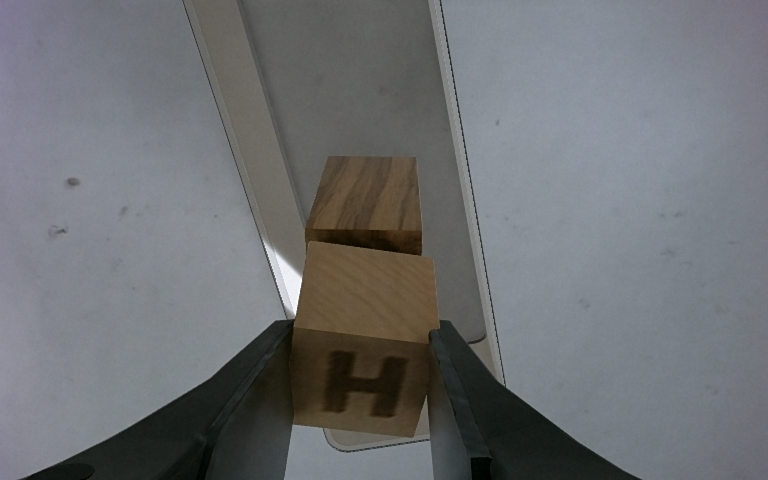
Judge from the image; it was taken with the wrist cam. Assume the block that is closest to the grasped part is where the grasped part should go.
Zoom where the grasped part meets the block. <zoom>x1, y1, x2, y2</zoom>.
<zoom>210, 160, 460, 410</zoom>
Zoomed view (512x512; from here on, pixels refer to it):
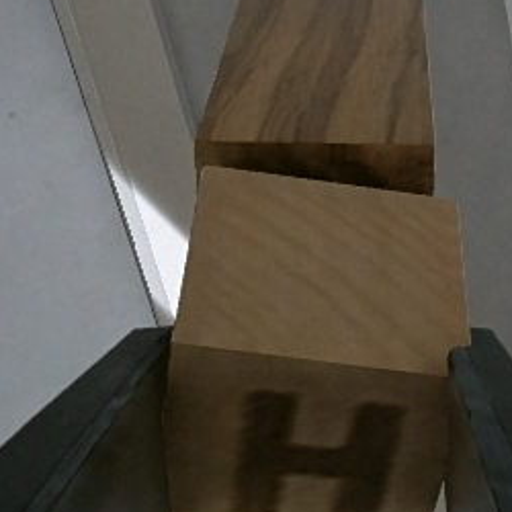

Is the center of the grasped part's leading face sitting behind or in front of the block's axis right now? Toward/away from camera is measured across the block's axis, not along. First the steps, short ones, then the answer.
Leading end at (313, 278), block at (314, 249)
Gap along the axis ≈ 5.7 mm
Pushed straight on, it lands at (315, 255)
Its miss has a component of 5.6 px away from the viewer
Scale that way ≈ 7.04 px/mm
Offset = 5.6 / 7.04 = 0.8 mm
So: Behind

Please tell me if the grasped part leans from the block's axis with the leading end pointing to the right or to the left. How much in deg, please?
Left, 2°

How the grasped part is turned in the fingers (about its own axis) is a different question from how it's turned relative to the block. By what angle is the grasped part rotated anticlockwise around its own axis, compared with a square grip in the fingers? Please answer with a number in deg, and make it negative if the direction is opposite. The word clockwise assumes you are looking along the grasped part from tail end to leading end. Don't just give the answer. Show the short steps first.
Across its leading end, its midline runs from (190, 262) to (433, 294)
Square in the fingers, that would run from (190, 277) to (435, 279)
So it's rolled about 9° clockwise
So: -9

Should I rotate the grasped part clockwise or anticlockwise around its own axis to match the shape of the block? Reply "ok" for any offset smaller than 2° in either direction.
Anticlockwise

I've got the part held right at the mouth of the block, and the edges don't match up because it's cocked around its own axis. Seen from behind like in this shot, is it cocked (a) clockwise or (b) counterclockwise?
a

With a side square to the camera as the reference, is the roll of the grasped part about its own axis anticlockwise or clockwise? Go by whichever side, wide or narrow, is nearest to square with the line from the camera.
Clockwise

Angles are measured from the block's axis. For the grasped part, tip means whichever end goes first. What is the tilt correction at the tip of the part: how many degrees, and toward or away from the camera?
10° away from the camera

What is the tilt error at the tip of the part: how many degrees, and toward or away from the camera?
10° toward the camera
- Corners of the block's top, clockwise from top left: (191, 139), (437, 143), (429, 351), (201, 347)
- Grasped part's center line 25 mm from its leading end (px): (304, 432)
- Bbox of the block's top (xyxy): [191, 139, 437, 351]
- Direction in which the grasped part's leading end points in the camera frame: [0.01, -0.58, 0.82]
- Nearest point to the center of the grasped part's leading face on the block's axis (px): (312, 272)
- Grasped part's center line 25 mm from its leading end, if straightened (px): (300, 400)
